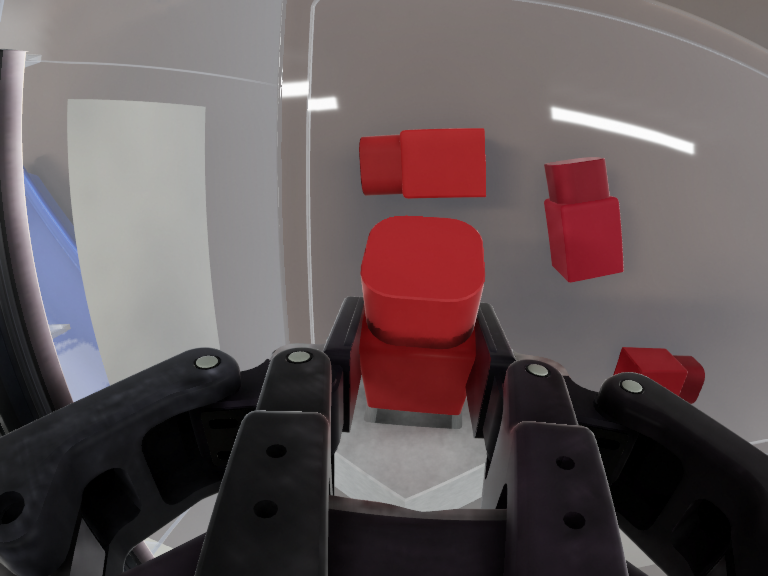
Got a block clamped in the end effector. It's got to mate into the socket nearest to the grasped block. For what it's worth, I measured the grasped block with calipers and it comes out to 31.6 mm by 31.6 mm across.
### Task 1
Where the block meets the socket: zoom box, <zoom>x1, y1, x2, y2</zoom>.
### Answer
<zoom>240, 130, 610, 500</zoom>
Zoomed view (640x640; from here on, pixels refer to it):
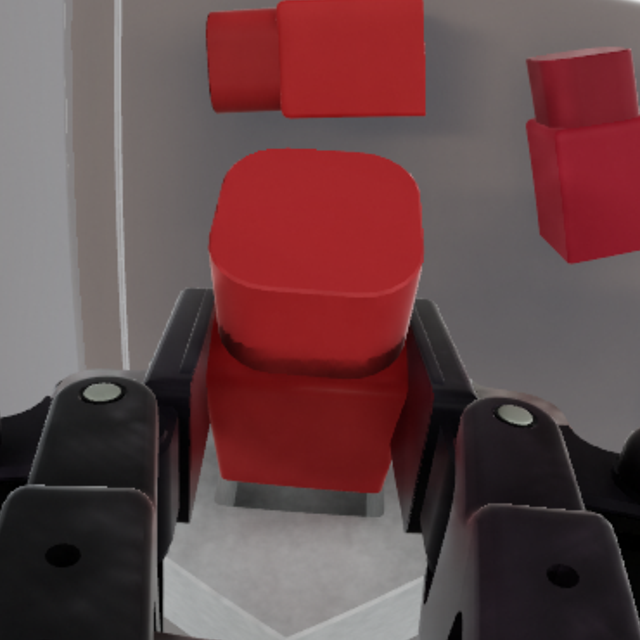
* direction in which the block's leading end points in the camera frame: [0.04, 0.67, 0.75]

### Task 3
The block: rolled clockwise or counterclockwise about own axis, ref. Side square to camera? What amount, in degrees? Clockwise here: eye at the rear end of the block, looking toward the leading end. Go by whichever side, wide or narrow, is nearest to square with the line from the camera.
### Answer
clockwise, 2°
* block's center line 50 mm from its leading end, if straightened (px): (320, 212)

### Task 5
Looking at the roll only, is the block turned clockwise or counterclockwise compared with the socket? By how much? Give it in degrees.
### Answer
clockwise, 1°
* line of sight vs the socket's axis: 37°

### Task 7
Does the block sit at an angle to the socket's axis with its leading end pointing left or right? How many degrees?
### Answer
0°

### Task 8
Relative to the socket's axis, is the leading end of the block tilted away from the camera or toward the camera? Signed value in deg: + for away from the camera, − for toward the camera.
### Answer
10

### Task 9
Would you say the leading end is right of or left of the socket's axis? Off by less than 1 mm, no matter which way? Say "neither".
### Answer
neither
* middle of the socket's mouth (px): (304, 444)
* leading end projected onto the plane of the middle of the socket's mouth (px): (305, 442)

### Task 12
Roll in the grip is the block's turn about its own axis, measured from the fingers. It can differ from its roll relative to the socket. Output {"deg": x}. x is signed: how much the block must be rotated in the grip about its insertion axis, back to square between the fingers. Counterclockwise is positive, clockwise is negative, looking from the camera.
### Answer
{"deg": 2}

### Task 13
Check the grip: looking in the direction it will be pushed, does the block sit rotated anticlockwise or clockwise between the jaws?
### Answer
It sits rotated clockwise between the jaws.
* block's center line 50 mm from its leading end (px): (317, 247)
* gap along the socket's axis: 9 mm
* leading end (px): (307, 418)
